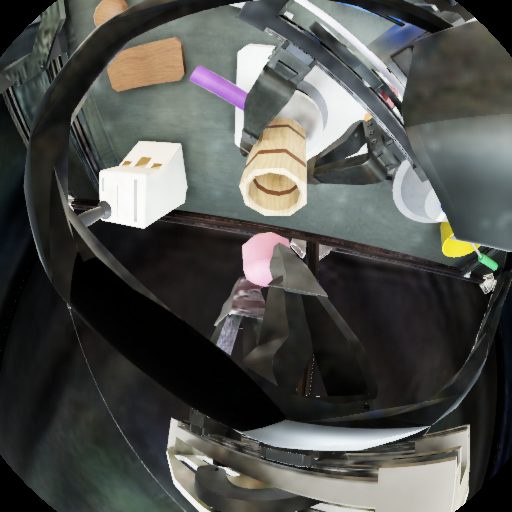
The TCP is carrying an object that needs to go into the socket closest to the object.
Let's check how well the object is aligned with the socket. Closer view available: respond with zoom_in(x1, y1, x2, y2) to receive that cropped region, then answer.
zoom_in(220, 110, 390, 280)
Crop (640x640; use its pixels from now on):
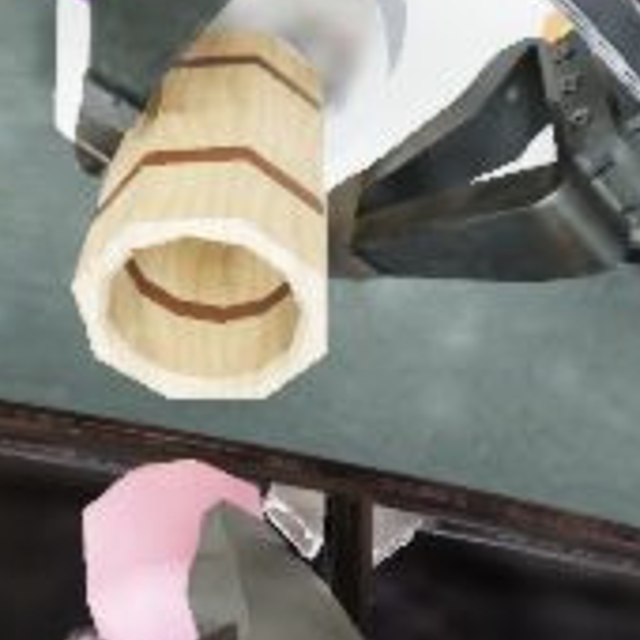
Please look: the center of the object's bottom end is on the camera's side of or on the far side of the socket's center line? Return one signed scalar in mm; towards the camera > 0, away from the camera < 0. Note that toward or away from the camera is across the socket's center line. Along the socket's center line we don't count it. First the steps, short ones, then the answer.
Leading end at (170, 498), socket at (202, 319)
Gap along the axis ≈ 29.4 mm
Pushed straight in, it lands at (192, 366)
Its miss has a component of 47.7 px away from the camera
Scale that way ≈ 3.97 px/mm
Offset = 47.7 / 3.97 = 12.0 mm
=> -12.0
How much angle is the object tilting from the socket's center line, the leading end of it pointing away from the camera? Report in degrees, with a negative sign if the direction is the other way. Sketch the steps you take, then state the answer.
If it were straight, the object would be seen about 56° from end-on
It's seen about 54° from end-on
Its rear end leans 56 - 54 = 2° towards the camera, so its leading end points away from the camera
=> 2
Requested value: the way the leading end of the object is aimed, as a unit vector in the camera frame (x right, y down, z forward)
[-0.07, -0.83, 0.55]
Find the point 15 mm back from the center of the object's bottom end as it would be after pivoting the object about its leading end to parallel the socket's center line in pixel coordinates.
(157, 578)
